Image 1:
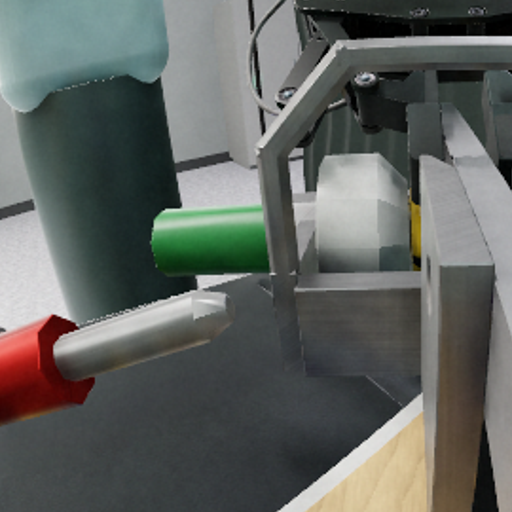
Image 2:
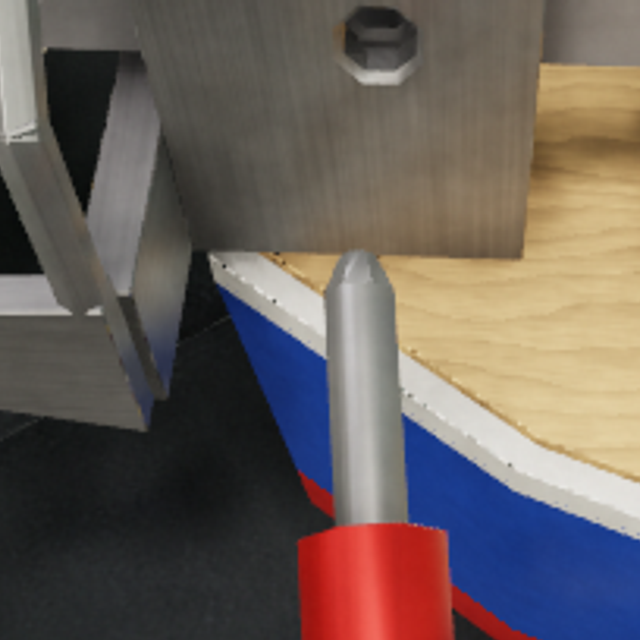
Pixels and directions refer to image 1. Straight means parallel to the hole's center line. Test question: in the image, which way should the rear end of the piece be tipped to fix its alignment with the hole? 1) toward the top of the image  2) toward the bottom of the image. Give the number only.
1

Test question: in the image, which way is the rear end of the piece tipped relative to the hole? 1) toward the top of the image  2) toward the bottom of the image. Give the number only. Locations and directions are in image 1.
2

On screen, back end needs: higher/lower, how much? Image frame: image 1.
Higher, 16°

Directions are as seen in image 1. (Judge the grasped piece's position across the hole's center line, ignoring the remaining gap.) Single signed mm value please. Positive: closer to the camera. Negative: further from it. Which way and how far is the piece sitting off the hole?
-1.3

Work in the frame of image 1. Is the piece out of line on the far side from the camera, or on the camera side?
On the far side from the camera, 1.3 mm.

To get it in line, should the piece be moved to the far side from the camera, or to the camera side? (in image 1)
To the camera side, 1.3 mm.

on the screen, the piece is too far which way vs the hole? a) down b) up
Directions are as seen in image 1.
a

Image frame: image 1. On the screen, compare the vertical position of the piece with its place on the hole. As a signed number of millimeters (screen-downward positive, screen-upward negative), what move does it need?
-1.8 mm

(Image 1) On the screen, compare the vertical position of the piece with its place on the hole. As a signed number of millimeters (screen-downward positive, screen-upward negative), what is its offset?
+1.8 mm
